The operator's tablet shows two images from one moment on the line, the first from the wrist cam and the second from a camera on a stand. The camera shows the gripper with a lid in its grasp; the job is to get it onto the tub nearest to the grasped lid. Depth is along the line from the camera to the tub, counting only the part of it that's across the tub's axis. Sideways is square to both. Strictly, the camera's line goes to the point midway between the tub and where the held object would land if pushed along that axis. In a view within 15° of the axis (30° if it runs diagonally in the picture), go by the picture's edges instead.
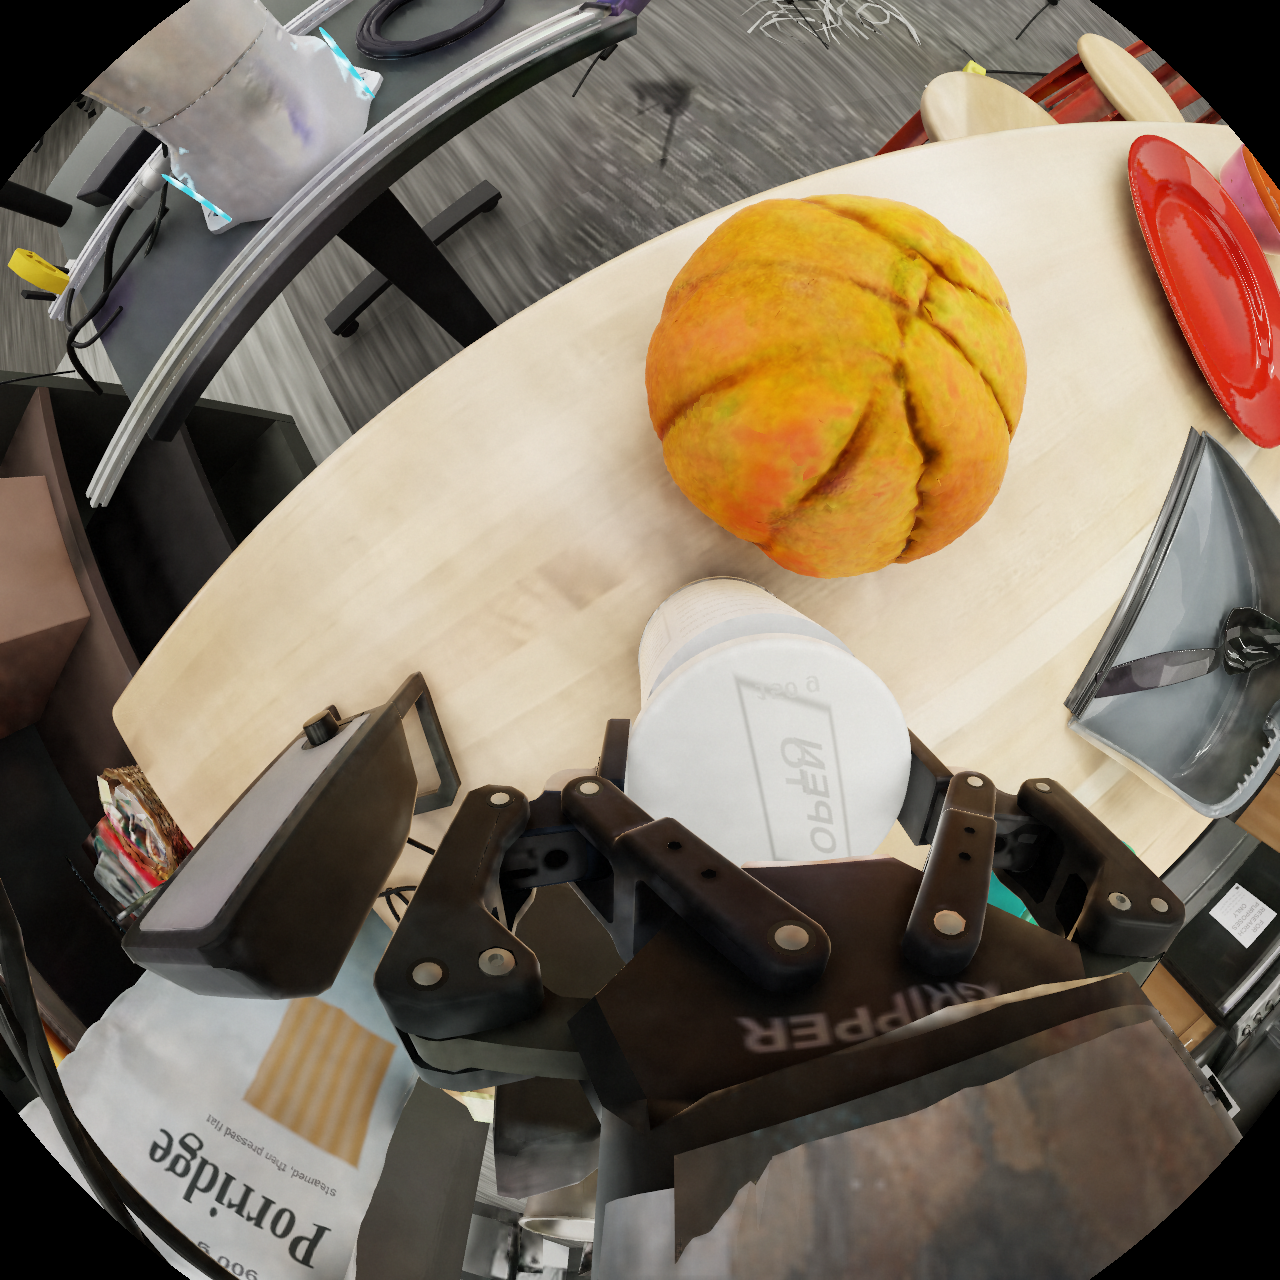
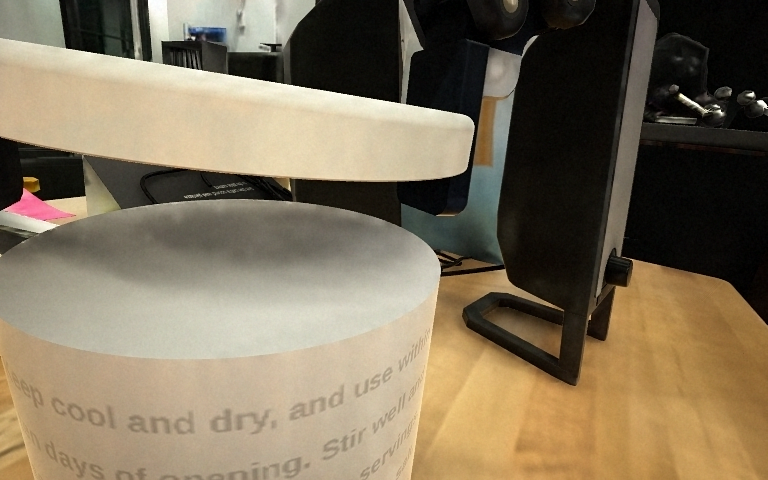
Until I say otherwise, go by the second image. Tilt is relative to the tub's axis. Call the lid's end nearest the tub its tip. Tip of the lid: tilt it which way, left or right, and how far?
2° to the right
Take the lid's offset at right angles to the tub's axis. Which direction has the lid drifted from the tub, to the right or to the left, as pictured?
It has drifted to the right.
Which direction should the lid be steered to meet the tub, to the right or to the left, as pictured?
It should be steered to the left.
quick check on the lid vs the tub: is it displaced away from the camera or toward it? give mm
away from the camera, 5 mm
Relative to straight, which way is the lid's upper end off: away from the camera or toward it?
Its upper end is off toward the camera.
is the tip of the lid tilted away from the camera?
yes
